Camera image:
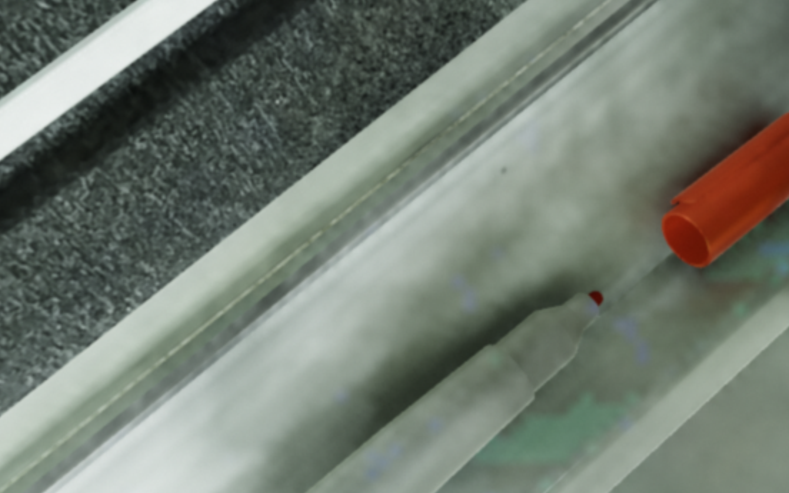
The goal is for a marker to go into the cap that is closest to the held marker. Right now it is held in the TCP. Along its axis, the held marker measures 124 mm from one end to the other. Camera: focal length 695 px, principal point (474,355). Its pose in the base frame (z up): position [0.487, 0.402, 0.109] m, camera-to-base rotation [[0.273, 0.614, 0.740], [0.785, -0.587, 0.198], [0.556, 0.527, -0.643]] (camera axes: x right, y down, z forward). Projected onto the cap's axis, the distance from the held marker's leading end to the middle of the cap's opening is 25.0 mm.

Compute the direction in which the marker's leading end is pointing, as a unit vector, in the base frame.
[0.06, 0.99, -0.12]
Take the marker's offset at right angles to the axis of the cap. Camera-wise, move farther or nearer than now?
Nearer
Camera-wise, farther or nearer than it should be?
Farther
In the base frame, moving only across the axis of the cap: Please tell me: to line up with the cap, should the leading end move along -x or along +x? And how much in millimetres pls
0 mm
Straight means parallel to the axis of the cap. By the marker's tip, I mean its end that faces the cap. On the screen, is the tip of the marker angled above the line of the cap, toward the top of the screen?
Yes
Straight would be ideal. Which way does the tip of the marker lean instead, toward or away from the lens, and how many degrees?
Away from the lens, 6.2°
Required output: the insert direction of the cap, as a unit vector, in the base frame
[0.00, 1.00, -0.01]
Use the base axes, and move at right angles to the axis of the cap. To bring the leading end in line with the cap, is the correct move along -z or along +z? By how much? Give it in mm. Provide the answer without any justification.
3 mm +z
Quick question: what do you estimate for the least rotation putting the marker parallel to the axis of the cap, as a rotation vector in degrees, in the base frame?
[6, 0, 3]
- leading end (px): (600,294)
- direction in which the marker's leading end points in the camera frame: [0.73, -0.61, 0.31]
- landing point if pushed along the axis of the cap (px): (675,235)
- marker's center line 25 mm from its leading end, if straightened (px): (519,357)
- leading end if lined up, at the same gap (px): (609,300)
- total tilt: 6.8°
